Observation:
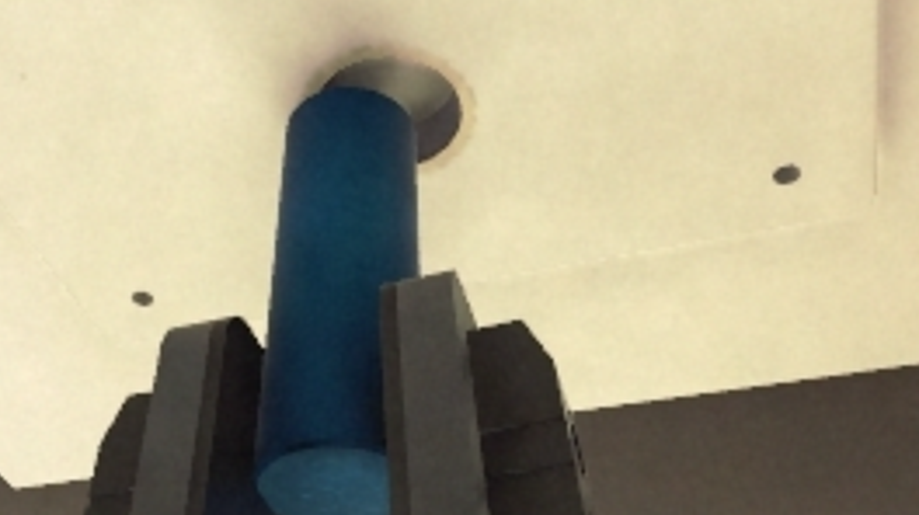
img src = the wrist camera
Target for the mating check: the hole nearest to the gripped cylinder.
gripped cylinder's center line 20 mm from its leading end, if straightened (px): (344, 252)
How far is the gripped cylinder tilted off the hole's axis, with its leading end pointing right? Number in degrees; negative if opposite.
-1
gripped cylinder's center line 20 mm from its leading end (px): (347, 252)
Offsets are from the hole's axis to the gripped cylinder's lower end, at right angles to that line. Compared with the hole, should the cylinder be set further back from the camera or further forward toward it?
Further forward
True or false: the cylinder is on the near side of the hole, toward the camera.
False
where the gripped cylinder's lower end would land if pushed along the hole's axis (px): (350, 129)
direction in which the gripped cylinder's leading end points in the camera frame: [0.05, -0.68, 0.73]
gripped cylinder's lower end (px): (350, 133)
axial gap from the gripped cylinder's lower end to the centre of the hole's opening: 0.6 mm
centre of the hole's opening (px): (387, 116)
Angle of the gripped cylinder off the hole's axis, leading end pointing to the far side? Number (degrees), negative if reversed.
0
